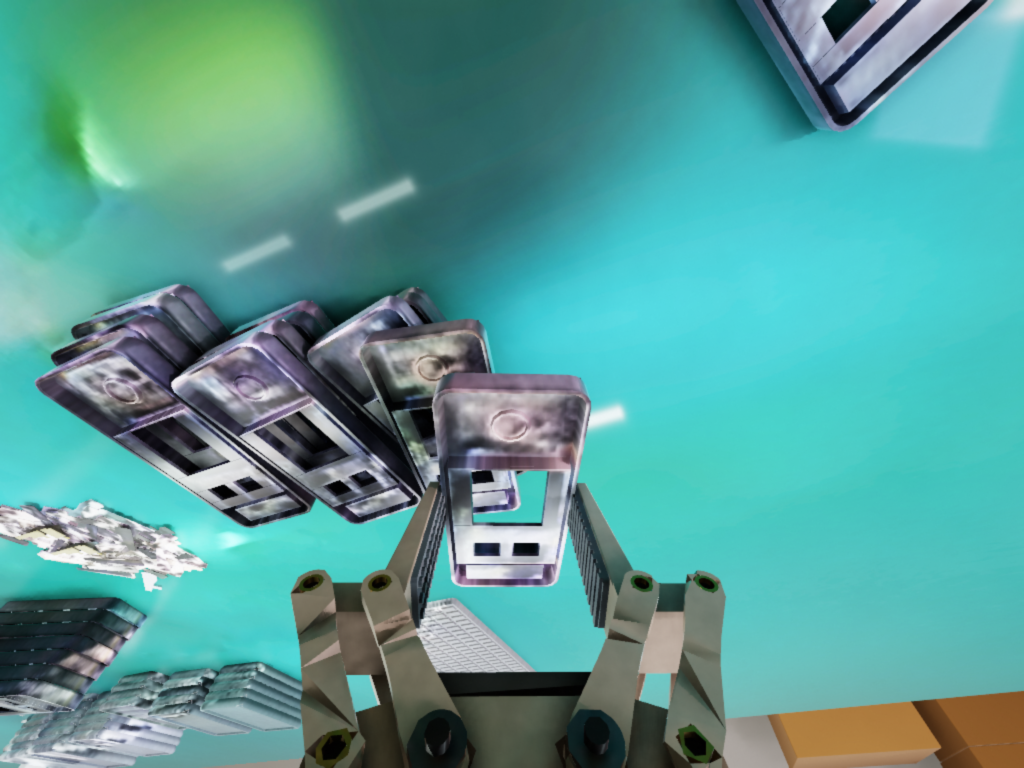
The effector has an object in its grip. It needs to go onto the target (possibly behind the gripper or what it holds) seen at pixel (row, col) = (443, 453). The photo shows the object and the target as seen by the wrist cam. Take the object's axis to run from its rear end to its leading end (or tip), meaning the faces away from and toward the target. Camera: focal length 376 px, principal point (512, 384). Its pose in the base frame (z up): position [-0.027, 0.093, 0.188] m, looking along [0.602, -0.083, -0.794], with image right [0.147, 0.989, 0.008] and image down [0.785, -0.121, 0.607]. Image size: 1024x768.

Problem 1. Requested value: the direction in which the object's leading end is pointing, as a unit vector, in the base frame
[0.05, -0.02, -1.00]

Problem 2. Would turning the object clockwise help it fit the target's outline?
No.

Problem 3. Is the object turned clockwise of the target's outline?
Yes.

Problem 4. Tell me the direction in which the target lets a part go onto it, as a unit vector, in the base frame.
[0.00, 0.00, -1.00]

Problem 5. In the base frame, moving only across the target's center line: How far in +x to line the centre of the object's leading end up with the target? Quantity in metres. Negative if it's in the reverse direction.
-0.004

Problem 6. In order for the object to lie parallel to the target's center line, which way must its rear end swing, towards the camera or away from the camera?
Away

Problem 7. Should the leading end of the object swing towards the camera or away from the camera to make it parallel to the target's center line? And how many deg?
Towards, 2.9°

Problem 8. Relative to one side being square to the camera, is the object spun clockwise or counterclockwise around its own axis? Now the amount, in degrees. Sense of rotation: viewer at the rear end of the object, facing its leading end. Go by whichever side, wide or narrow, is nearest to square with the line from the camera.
Clockwise, 1.8°

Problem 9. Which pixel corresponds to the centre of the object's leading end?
(507, 488)

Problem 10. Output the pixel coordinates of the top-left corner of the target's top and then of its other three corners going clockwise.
(351, 344), (482, 326), (523, 511), (434, 519)

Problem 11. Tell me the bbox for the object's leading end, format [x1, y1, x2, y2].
[436, 370, 587, 565]

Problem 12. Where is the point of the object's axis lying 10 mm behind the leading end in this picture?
(508, 506)

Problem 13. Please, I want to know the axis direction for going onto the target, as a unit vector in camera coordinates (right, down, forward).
[-0.01, -0.61, 0.79]

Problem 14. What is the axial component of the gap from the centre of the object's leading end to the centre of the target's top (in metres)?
0.029 m

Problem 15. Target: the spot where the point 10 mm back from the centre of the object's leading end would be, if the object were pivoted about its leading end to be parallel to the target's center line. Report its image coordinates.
(507, 507)

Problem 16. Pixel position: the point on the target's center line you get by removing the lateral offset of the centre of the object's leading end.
(446, 488)

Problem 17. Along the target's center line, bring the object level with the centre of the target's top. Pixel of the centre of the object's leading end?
(507, 443)
